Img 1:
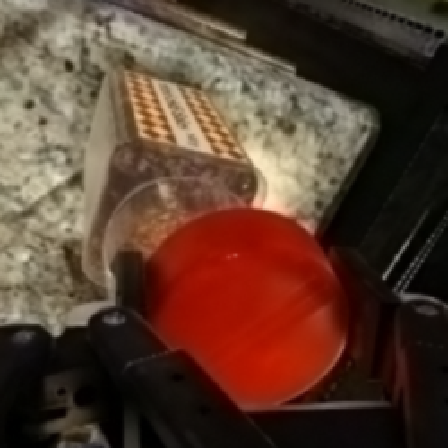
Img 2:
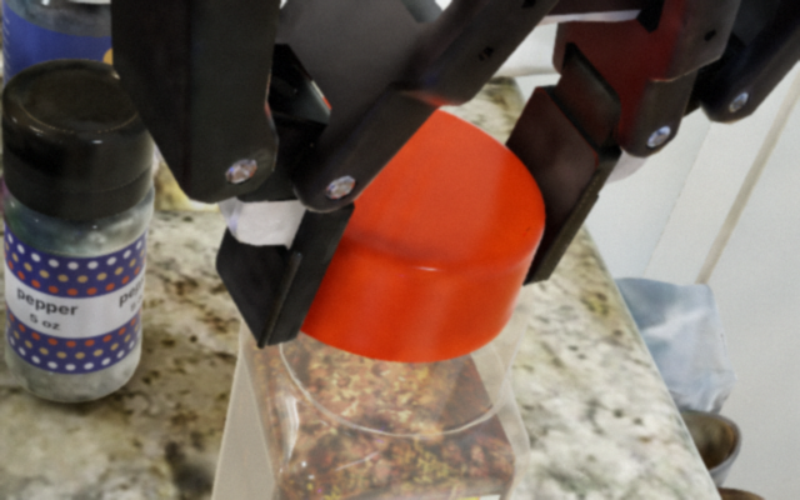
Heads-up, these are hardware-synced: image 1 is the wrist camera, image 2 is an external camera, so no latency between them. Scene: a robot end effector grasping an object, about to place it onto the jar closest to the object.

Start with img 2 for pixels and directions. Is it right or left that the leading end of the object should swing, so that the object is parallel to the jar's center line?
Right
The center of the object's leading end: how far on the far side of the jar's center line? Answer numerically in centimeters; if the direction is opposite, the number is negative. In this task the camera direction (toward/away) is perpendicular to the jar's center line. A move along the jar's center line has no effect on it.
-0.9
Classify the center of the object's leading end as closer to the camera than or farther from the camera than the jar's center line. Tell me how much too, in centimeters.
Closer, 0.9 cm
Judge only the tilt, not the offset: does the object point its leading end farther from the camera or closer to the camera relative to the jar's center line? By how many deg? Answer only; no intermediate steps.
Closer, 2°
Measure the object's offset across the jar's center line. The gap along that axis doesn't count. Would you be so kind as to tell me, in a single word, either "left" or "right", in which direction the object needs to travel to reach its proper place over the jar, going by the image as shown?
right
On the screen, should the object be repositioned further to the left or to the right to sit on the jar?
It should be repositioned further to the right.
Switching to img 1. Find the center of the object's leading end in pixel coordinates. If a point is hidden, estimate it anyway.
(233, 292)
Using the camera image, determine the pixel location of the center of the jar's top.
(189, 282)
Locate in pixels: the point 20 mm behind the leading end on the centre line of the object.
(246, 335)
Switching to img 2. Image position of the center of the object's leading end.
(378, 259)
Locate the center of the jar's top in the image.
(416, 272)
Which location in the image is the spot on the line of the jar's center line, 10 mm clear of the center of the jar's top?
(426, 236)
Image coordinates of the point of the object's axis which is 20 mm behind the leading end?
(403, 179)
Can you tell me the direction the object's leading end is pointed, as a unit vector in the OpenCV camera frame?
[-0.25, 0.75, 0.61]
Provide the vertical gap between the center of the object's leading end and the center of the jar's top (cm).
0.8 cm
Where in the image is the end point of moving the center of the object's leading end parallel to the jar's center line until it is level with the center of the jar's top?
(370, 290)
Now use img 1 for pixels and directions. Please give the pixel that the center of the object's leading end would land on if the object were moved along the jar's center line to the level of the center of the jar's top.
(227, 276)
